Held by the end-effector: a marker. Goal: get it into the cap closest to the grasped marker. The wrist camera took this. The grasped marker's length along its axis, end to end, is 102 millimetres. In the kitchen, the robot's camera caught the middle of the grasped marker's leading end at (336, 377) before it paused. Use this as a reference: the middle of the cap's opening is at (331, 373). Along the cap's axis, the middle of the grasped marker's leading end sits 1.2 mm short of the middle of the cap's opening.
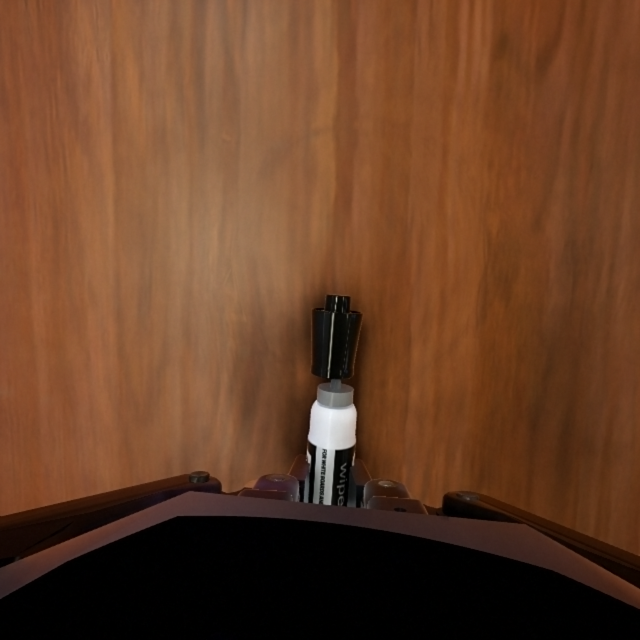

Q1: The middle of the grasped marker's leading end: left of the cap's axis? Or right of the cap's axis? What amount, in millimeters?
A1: Right, 1.8 mm
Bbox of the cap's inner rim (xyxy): [312, 368, 351, 379]
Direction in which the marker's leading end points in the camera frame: [0.07, -0.99, -0.10]
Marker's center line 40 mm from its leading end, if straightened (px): (327, 482)
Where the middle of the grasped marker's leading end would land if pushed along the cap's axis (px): (336, 374)
